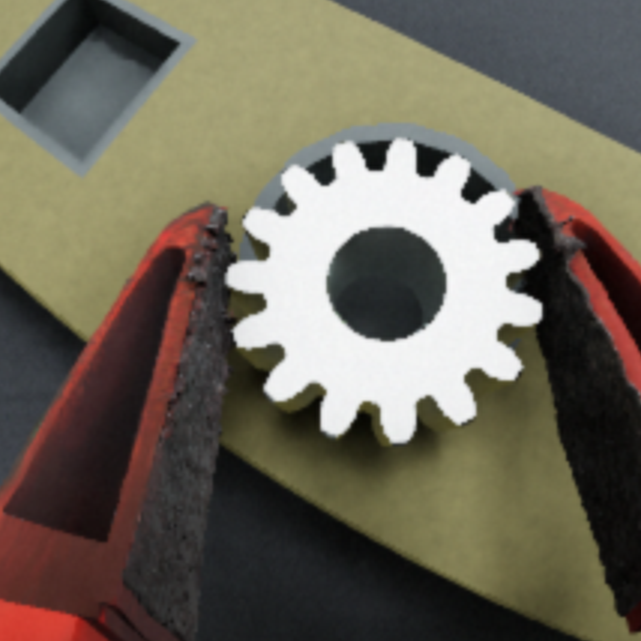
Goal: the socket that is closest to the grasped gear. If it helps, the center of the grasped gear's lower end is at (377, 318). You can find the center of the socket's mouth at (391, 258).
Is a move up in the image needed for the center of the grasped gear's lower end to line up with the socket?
yes
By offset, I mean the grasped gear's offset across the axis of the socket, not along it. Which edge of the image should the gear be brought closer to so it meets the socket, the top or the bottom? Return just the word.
top
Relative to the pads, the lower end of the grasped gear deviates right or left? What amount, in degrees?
0°
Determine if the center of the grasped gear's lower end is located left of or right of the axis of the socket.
left
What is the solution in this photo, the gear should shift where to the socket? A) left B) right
B
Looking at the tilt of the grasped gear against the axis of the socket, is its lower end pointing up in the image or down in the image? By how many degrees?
0°
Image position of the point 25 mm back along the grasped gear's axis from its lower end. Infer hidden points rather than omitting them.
(386, 282)
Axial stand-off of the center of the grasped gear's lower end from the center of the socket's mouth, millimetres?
0.8 mm
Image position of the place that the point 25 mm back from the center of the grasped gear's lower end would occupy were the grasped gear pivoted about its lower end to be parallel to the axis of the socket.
(381, 283)
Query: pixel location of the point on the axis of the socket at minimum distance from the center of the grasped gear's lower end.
(391, 256)
